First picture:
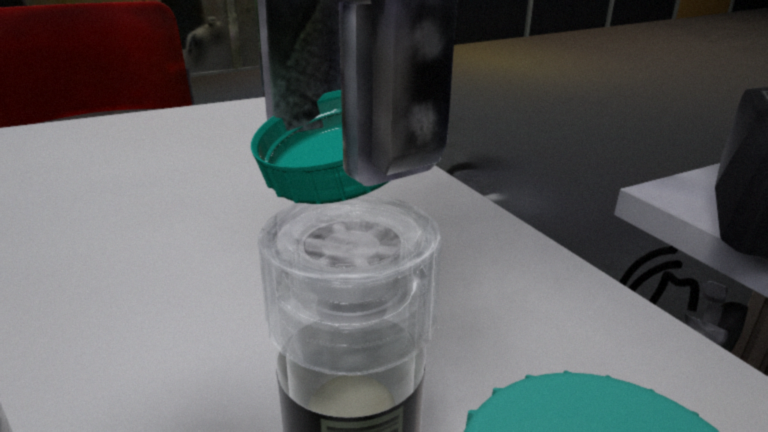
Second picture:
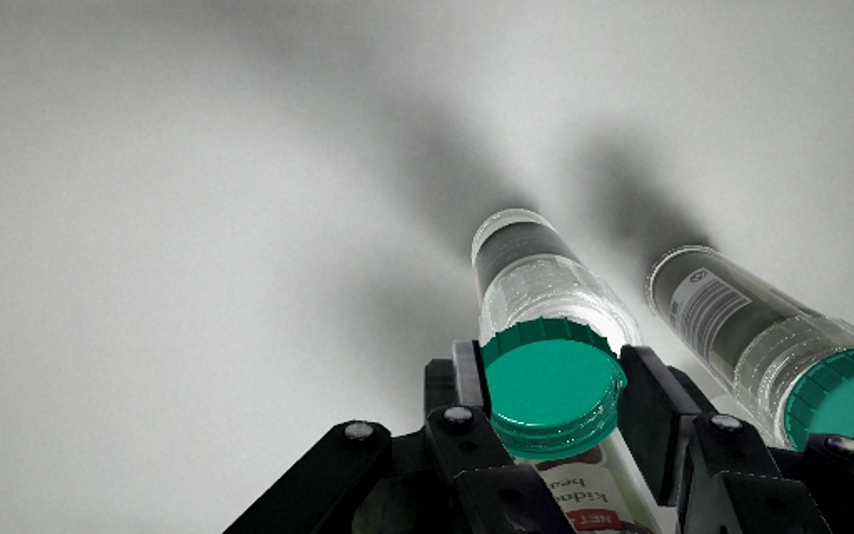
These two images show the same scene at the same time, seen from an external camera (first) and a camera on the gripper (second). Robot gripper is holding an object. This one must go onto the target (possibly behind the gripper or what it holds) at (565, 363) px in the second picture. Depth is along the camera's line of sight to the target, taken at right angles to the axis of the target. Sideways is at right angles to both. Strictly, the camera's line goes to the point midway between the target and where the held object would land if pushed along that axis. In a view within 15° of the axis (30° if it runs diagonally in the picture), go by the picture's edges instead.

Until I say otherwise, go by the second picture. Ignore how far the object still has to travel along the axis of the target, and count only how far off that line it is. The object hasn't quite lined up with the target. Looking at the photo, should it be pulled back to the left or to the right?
It should be pulled back to the right.
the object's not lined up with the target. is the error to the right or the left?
to the left
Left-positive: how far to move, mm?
-6.9 mm
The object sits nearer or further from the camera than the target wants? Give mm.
Nearer, 6.3 mm.
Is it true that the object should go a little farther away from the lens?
Yes
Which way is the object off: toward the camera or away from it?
Toward the camera, 6.3 mm.
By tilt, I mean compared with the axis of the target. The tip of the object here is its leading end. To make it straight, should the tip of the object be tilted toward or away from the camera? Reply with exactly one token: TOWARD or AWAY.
AWAY
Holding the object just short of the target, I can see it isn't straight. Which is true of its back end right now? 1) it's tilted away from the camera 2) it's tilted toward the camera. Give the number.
1
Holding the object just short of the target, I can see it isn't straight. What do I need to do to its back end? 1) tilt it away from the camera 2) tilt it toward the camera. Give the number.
2
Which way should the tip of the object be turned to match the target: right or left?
Left
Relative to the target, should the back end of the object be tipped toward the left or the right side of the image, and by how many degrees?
Toward the right side, 6 degrees
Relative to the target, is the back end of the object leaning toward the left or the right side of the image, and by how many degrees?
Toward the left side, 6 degrees
